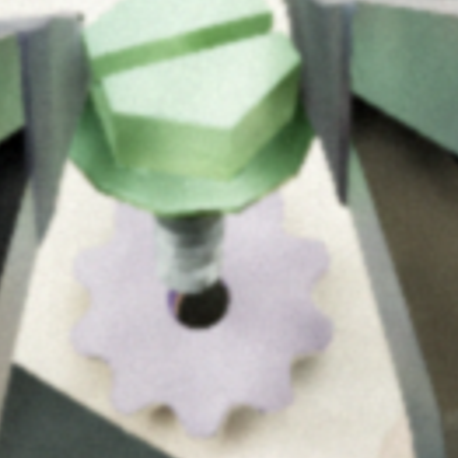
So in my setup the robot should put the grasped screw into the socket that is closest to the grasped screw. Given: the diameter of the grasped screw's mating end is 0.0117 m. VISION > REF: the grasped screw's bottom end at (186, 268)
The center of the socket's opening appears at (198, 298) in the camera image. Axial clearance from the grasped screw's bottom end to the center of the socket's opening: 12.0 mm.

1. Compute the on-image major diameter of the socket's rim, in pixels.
63
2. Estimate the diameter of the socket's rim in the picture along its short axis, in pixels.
60
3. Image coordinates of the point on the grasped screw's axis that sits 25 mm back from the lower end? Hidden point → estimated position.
(186, 192)
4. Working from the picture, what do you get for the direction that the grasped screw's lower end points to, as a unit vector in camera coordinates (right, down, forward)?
[0.04, 0.58, 0.82]
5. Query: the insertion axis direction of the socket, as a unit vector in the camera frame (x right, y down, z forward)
[0.19, 0.34, 0.92]
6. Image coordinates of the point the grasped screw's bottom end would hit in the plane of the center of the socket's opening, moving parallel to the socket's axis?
(195, 282)
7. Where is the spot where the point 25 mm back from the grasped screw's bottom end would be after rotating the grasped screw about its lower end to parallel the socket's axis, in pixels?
(162, 232)
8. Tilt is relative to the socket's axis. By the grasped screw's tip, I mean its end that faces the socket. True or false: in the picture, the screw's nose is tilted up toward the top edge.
False
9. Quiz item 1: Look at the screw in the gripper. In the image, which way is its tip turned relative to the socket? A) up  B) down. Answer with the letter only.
B
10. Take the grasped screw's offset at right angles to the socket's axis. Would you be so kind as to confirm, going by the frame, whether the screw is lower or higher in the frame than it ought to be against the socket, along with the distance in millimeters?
Higher, 3 mm
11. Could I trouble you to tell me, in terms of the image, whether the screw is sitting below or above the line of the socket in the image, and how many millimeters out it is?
Above, 3 mm
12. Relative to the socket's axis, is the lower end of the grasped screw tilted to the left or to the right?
left
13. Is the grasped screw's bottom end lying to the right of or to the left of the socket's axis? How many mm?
1 mm left
